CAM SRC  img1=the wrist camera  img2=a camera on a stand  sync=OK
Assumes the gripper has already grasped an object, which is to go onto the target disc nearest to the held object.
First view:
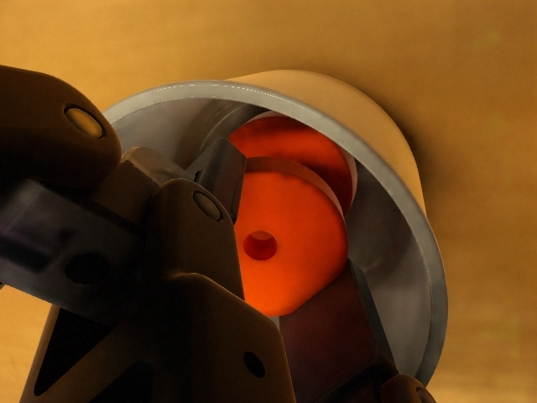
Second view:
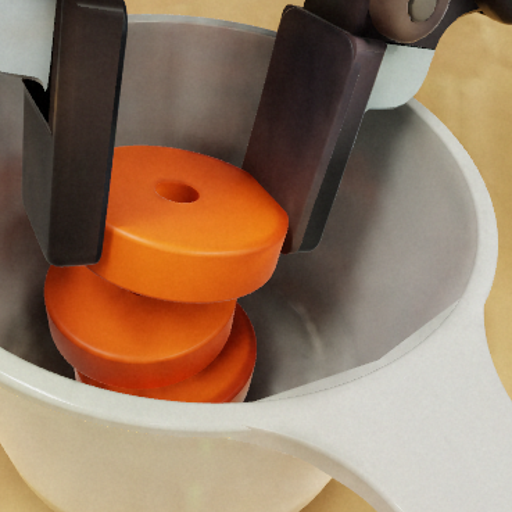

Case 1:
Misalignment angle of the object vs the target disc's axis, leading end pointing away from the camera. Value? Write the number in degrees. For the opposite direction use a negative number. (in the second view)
-14

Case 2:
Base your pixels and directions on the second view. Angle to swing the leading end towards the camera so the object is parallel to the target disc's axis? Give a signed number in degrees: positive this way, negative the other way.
-14

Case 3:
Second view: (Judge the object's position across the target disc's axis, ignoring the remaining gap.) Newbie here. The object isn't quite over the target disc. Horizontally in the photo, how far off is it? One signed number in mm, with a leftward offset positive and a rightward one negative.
-5 mm

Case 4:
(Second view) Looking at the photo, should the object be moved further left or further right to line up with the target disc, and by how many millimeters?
Further left, 5 mm

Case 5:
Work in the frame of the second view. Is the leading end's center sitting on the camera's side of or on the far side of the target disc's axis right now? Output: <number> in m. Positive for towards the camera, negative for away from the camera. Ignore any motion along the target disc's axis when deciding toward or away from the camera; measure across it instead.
0.002

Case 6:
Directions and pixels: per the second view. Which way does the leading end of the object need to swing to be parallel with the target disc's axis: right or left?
Right

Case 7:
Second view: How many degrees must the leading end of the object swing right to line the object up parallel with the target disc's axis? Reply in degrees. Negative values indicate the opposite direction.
7
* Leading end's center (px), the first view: (266, 228)
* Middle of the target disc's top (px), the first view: (279, 187)
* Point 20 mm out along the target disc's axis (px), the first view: (255, 218)
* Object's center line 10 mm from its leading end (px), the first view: (265, 249)
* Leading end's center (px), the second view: (173, 241)
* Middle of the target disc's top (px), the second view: (143, 280)
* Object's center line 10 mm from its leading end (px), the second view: (184, 191)
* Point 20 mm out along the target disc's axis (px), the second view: (144, 203)
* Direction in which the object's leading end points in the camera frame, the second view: [-0.26, 0.81, 0.53]
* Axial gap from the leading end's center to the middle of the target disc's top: 0.013 m
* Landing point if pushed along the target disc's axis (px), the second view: (171, 289)
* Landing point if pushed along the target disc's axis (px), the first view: (281, 207)

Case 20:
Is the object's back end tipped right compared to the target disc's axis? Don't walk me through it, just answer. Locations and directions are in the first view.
Yes

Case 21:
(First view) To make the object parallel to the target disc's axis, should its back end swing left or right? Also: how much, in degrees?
Left, 16°
